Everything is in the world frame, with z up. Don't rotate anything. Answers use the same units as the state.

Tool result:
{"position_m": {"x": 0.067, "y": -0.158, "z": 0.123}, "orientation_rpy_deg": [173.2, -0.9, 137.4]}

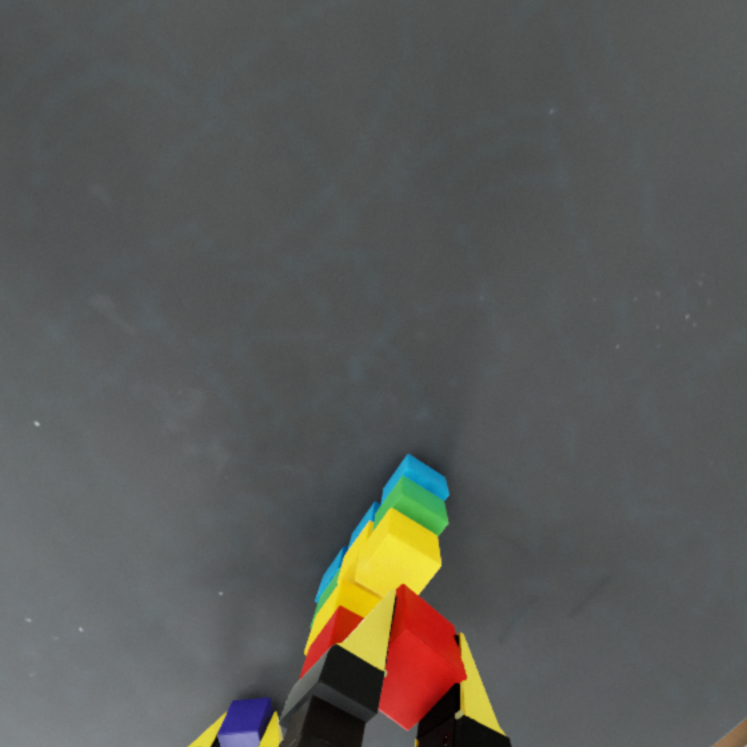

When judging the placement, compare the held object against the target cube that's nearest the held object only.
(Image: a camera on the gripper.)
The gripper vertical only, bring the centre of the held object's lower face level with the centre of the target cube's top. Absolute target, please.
{"x": 0.067, "y": -0.158, "z": 0.095}
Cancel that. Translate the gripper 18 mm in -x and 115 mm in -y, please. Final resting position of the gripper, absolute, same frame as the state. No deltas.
{"x": 0.049, "y": -0.273, "z": 0.123}
